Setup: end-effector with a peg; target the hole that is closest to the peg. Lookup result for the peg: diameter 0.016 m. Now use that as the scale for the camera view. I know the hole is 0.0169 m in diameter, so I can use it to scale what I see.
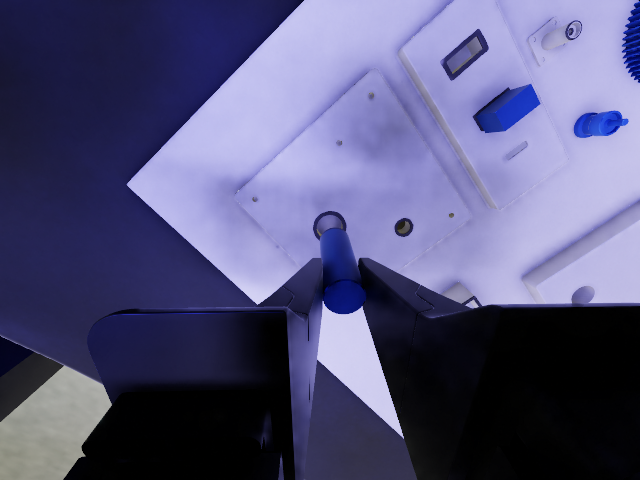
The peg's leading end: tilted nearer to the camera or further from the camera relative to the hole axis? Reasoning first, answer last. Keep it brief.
If it were straight, the peg would be seen about 20° from end-on
It's seen about 25° from end-on
Its tail end leans 25 - 20 = 5° further from the camera, so its leading end points nearer to the camera
So: nearer
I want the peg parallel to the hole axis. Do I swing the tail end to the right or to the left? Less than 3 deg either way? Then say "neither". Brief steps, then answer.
Leading end at [334, 240]
30 mm back along its center line: [339, 269]
If it were straight, that would be at [341, 263]
The difference has a component of 3.0 px to the left
At about 2.31 px/mm, that's 3.0 / 2.31 = 1.3 mm
Its tail end leans asin(1.3 / 30) = 2° that way, so its leading end points to the right
So: neither
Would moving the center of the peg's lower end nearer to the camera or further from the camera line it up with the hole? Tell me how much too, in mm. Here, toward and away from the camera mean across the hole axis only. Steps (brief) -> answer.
Leading end at [334, 240], hole at [329, 227]
Gap along the axis ≈ 30.4 mm
Pushed straight in, it lands at [329, 225]
Its miss has a component of 2.3 px nearer to the camera
Scale that way ≈ 1.47 px/mm
Offset = 2.3 / 1.47 = 1.6 mm
So: 1.6 mm further
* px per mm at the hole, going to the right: 1.5
